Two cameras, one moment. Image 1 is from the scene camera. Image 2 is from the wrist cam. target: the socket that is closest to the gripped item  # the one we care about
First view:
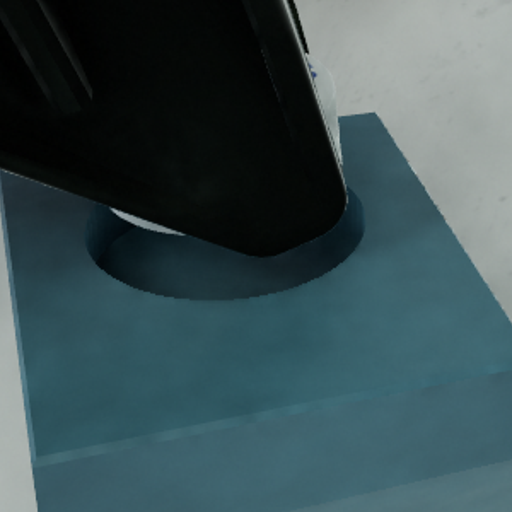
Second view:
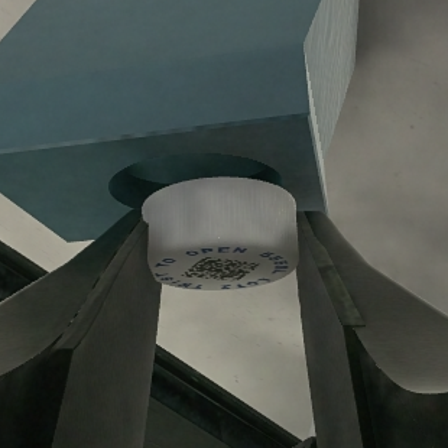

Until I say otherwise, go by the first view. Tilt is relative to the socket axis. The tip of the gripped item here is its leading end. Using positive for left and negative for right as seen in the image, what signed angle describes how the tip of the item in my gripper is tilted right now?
-3°
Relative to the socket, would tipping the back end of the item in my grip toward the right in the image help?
Yes
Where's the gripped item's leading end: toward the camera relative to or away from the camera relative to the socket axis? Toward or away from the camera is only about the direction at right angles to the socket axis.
Away
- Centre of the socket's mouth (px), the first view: (228, 221)
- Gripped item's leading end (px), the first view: (223, 172)
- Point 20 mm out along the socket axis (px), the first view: (221, 80)
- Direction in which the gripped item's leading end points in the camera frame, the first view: [-0.02, 0.88, 0.47]
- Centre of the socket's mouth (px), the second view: (196, 188)
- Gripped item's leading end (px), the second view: (218, 208)
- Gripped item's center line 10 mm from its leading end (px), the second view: (220, 257)
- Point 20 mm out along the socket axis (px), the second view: (198, 286)
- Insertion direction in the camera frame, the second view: [-0.04, -0.92, 0.40]
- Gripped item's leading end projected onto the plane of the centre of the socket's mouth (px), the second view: (217, 186)
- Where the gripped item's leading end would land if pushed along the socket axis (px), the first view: (224, 204)
